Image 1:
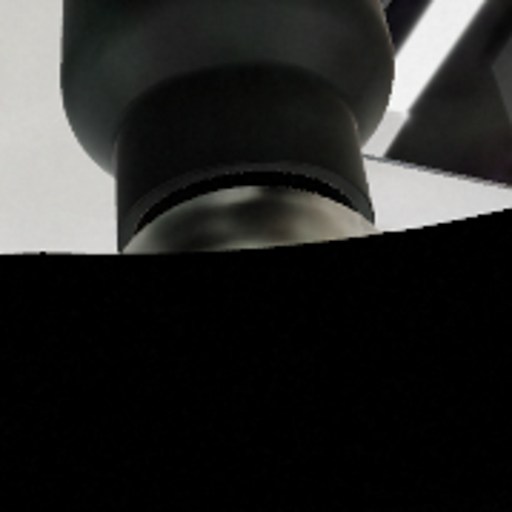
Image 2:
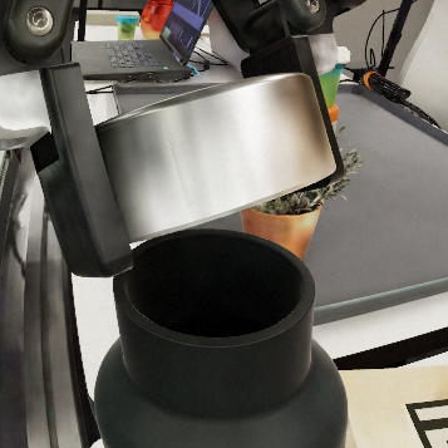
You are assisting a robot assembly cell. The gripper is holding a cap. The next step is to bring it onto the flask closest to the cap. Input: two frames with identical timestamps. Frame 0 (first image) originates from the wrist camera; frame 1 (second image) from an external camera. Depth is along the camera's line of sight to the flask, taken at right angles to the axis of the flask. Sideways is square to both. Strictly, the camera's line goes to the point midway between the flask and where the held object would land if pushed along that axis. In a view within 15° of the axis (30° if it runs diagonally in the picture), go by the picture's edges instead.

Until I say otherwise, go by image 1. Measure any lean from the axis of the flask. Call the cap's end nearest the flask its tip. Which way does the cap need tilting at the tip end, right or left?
Left

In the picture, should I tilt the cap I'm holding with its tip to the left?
Yes

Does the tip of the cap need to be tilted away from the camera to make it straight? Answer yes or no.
no
